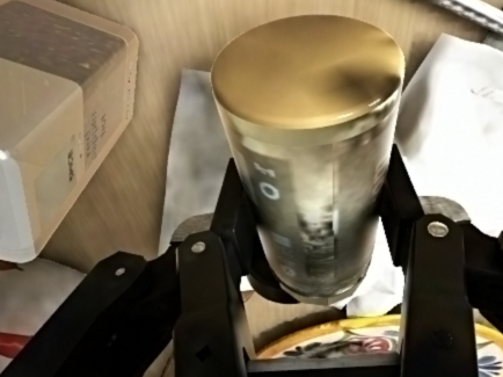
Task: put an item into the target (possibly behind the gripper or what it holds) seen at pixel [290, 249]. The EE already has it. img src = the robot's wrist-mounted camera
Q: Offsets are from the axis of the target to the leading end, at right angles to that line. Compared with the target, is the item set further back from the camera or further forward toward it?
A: Further forward
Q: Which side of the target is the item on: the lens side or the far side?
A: the lens side
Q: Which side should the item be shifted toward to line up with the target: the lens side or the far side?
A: the far side
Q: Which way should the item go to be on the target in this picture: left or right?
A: left
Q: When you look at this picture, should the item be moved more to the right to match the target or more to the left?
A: left
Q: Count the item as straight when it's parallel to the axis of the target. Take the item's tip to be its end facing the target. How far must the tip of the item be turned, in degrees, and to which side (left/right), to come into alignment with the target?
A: 3.8 degrees, left
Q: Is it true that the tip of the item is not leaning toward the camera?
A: Yes
